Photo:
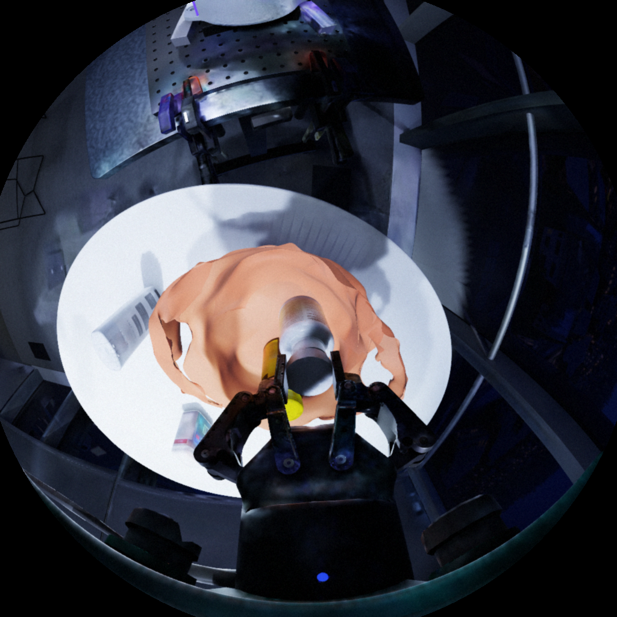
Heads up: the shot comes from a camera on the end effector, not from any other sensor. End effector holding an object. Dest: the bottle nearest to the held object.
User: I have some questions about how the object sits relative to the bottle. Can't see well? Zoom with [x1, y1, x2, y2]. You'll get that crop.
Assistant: [250, 320, 350, 420]
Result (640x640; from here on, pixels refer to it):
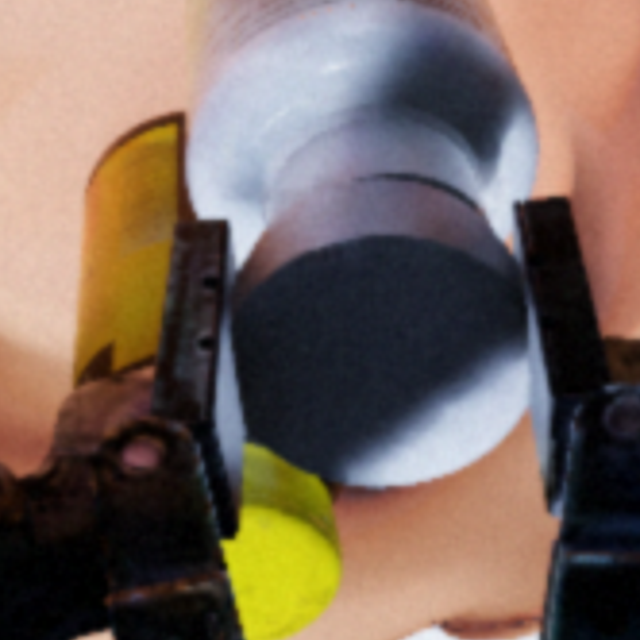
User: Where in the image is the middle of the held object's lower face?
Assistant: [378, 297]
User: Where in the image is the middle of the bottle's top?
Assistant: [385, 263]
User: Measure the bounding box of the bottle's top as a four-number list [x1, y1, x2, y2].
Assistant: [272, 173, 495, 346]
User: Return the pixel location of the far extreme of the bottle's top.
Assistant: [400, 344]
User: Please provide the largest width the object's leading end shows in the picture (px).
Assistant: 272 px
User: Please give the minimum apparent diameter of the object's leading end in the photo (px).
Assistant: 224 px
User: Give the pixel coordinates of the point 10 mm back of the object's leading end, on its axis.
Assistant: [380, 340]
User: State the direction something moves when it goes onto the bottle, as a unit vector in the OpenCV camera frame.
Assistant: [-0.12, -0.43, 0.89]
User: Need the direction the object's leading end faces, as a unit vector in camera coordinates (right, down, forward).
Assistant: [-0.03, -0.33, 0.95]
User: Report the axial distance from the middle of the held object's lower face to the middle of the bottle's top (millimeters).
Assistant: 14 mm
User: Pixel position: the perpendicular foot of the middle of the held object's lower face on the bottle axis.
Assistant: [398, 327]
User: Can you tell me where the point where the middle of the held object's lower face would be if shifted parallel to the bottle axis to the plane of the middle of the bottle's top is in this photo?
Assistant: [365, 233]
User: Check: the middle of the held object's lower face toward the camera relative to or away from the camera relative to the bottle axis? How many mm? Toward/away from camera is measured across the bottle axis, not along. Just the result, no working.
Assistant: toward, 6 mm
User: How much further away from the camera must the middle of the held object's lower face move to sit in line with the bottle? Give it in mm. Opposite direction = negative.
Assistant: +6
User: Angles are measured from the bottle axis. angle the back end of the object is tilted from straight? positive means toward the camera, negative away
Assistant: +8°
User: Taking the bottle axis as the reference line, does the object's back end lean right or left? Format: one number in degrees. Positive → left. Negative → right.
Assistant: +4
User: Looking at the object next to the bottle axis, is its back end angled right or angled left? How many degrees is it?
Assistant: left, 4°
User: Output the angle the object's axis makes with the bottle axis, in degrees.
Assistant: 9°
